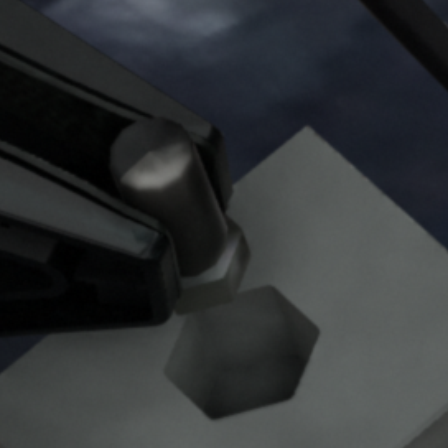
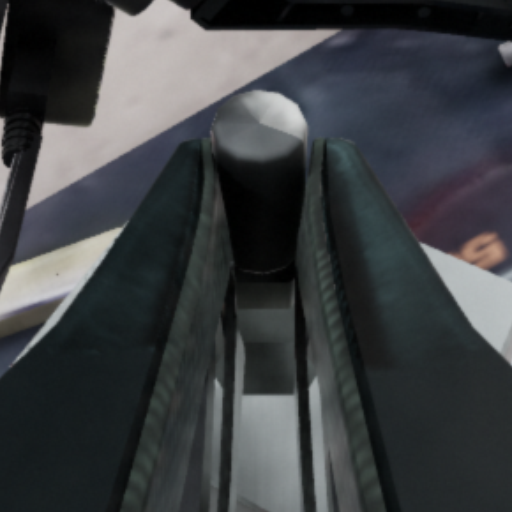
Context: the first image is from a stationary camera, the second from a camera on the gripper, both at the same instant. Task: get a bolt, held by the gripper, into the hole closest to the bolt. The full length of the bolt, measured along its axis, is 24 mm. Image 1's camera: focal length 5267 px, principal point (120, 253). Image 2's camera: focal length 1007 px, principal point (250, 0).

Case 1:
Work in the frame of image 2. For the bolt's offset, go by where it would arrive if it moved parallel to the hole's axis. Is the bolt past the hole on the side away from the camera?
No
